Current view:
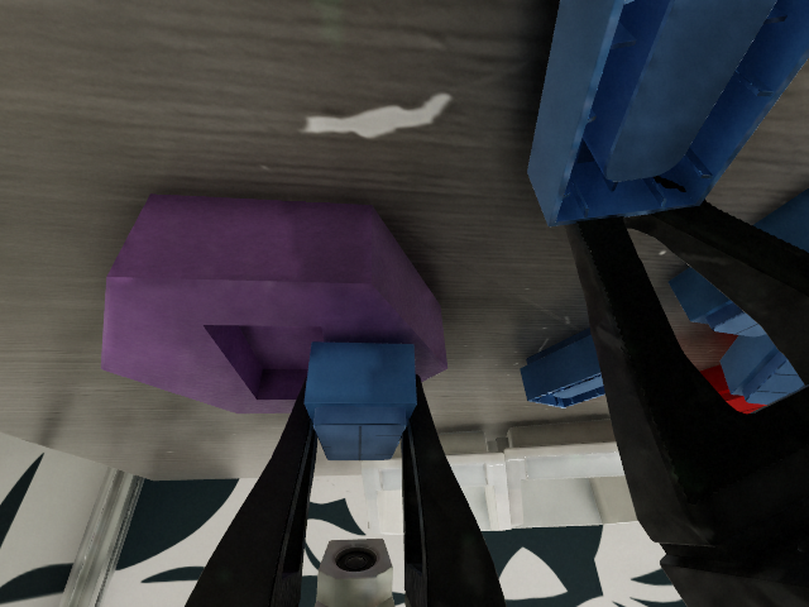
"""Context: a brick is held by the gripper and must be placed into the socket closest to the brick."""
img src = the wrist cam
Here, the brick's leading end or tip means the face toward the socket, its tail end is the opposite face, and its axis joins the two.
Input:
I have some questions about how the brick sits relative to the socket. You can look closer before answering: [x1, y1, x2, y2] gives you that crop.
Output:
[50, 107, 550, 607]
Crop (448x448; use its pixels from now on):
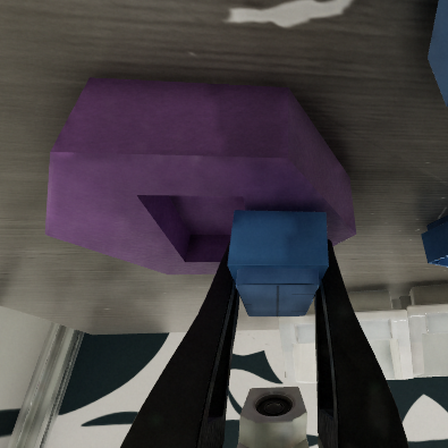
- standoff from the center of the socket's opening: 2.3 mm
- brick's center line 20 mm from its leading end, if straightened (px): [278, 292]
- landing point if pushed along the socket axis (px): [280, 239]

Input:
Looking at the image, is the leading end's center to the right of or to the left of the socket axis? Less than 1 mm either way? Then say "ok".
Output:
right

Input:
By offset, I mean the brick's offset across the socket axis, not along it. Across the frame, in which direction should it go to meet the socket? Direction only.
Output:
left
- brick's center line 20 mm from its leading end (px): [278, 292]

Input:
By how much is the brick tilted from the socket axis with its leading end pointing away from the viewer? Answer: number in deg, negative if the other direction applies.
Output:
-1
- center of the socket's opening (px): [208, 235]
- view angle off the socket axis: 67°
